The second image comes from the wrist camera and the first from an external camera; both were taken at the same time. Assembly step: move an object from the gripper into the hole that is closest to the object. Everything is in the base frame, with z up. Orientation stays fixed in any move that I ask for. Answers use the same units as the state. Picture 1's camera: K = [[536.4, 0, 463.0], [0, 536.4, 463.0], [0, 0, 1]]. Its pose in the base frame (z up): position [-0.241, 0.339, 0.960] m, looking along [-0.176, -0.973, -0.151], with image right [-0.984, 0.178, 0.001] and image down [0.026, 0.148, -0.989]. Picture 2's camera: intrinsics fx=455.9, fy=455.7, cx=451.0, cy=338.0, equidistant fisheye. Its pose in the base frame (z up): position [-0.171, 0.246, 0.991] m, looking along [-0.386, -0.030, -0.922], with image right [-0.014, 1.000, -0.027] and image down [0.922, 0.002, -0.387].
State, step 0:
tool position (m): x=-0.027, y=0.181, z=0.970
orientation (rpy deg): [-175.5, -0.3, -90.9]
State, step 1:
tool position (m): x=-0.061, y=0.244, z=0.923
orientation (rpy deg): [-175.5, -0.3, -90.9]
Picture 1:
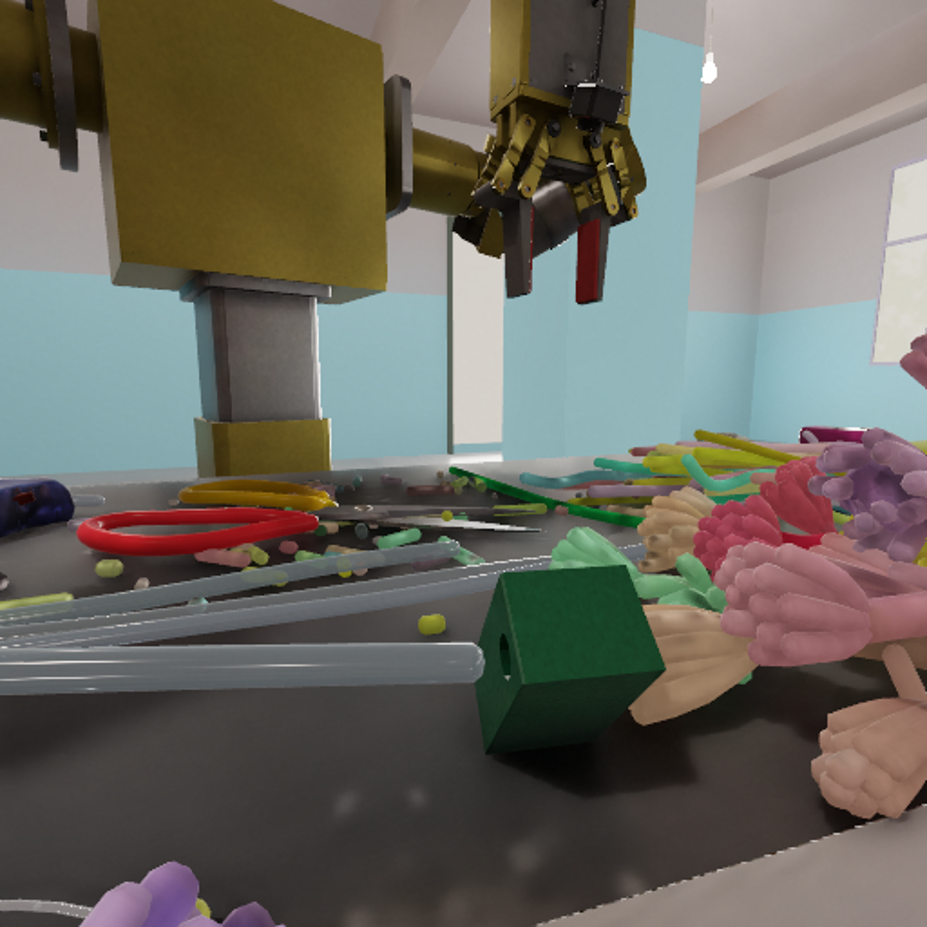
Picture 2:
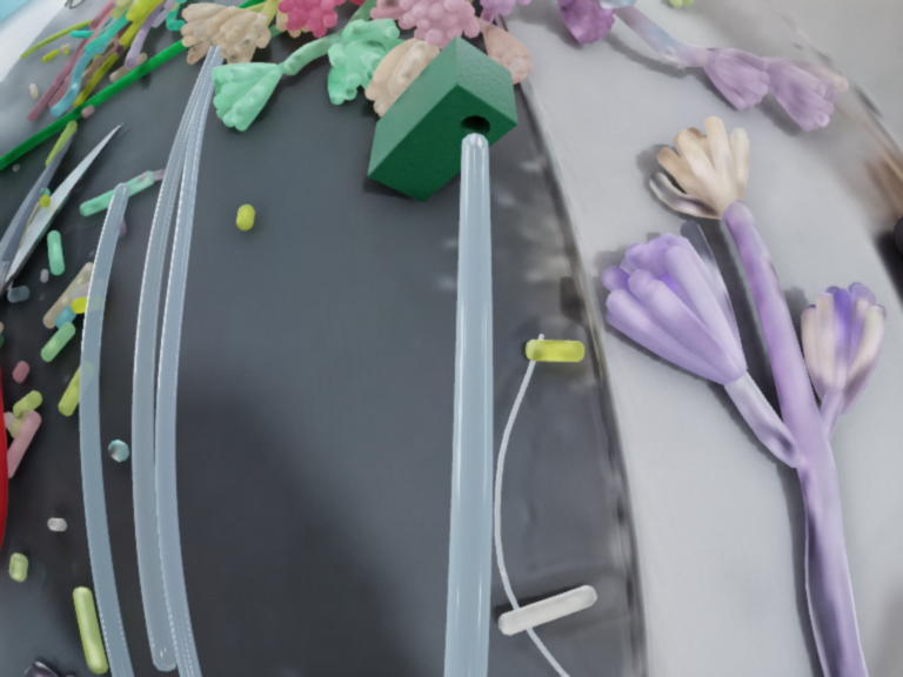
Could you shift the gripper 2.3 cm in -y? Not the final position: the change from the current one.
x=0.000, y=-0.023, z=0.000
